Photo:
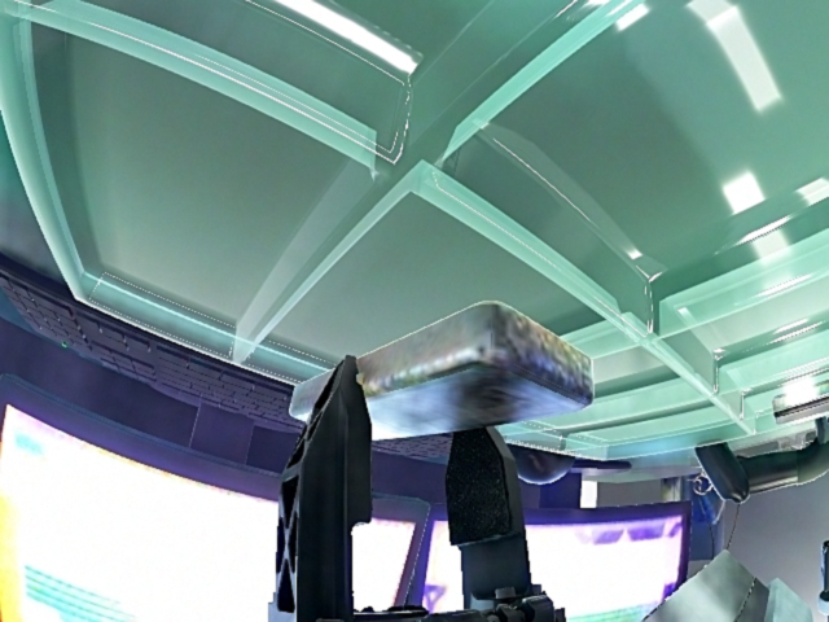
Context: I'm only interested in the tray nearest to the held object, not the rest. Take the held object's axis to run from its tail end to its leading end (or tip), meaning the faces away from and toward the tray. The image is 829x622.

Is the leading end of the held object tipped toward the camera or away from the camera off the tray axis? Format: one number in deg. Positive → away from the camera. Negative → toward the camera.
1
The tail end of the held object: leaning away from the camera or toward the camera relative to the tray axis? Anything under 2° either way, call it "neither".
neither
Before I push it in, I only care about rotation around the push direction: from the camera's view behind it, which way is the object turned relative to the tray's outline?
Clockwise
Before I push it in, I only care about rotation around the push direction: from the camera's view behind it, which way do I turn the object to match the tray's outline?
Counterclockwise
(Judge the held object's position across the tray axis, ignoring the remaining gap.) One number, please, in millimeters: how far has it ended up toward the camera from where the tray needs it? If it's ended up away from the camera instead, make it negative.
+6.4 mm
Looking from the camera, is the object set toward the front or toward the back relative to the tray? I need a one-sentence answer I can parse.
It is set toward the front.
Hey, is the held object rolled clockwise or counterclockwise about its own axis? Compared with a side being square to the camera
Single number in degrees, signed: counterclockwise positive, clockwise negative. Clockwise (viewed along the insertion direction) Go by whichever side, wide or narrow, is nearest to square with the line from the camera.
-35
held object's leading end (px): [411, 376]
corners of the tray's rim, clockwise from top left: [408, 189], [636, 342], [381, 408], [240, 363]
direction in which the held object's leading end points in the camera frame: [0.13, -0.87, 0.48]
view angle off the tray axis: 70°
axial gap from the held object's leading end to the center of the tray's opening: 7.0 mm
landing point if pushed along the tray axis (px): [414, 357]
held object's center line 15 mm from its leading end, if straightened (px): [405, 419]
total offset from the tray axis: 11.4 mm
